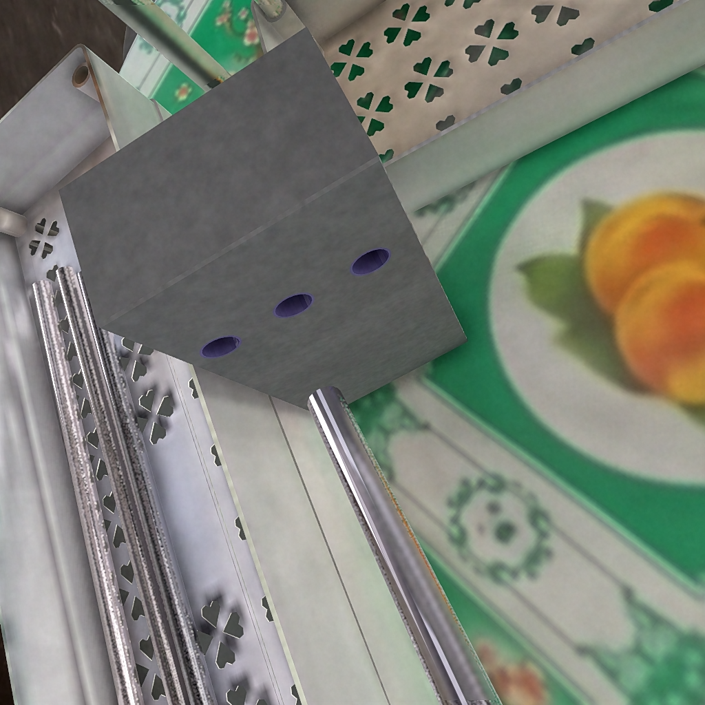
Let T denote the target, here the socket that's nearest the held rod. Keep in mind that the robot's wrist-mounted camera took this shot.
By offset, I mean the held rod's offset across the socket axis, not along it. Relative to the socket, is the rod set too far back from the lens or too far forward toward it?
Too far forward toward the lens, 3.4 mm.

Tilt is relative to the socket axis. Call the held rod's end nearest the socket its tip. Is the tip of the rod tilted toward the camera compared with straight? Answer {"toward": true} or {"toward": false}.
{"toward": false}

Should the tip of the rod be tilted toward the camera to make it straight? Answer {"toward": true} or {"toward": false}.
{"toward": true}

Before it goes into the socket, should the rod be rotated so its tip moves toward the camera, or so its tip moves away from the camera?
It should be rotated so its tip moves toward the camera.

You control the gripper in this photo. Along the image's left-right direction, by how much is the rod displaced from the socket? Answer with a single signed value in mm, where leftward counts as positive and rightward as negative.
+1.9 mm

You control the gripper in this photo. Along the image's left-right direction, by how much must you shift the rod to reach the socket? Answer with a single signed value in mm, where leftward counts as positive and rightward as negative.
-1.9 mm

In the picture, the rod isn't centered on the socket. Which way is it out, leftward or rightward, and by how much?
Leftward, 1.9 mm
